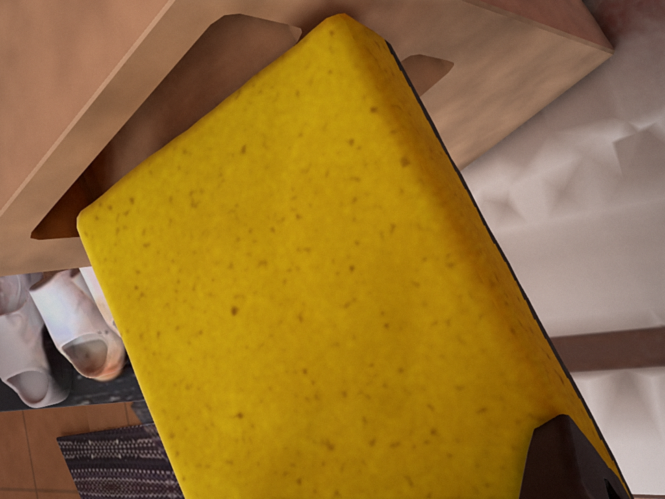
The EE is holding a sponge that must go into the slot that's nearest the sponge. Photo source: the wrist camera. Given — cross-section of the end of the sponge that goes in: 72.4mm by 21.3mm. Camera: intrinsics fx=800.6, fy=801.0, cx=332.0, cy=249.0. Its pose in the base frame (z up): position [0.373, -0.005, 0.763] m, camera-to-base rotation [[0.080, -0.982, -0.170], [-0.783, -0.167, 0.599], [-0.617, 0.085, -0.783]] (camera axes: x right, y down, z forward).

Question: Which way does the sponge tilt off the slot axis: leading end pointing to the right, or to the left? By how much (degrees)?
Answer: 1° right

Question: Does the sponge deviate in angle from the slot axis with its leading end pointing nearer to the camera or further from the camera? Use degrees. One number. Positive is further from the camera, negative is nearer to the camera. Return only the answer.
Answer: -1

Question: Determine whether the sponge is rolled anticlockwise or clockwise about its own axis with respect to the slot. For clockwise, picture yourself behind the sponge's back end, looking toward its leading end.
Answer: Clockwise

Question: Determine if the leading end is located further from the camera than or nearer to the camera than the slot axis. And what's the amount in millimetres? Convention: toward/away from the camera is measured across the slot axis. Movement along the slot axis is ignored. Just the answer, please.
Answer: 2.1 mm nearer

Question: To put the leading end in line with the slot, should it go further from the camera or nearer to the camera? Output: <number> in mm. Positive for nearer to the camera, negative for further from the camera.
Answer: -2.1

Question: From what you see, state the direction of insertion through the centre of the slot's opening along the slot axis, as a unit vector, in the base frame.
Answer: [0.76, 0.65, 0.00]

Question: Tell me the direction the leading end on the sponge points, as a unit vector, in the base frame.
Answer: [0.78, 0.63, 0.00]

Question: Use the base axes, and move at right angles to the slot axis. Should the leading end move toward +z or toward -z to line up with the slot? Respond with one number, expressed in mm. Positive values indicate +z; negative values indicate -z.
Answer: 7.0

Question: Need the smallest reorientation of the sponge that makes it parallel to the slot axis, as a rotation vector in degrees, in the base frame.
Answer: [0, 0, 2]

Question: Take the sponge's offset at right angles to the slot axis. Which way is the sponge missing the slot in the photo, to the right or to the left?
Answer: It's missing it to the right.

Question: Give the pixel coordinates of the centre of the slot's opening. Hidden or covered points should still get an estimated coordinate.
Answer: [156, 142]

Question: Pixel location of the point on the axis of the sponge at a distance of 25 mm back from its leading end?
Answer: [271, 234]

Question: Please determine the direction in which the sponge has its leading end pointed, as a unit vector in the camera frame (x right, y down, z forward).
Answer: [-0.43, -0.87, 0.24]

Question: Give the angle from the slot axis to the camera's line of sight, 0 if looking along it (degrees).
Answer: 63

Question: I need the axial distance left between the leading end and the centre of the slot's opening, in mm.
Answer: 3.5

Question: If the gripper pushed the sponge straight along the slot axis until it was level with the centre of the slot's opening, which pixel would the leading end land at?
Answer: [212, 111]

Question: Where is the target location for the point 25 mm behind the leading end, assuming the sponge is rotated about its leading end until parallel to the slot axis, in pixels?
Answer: [273, 232]
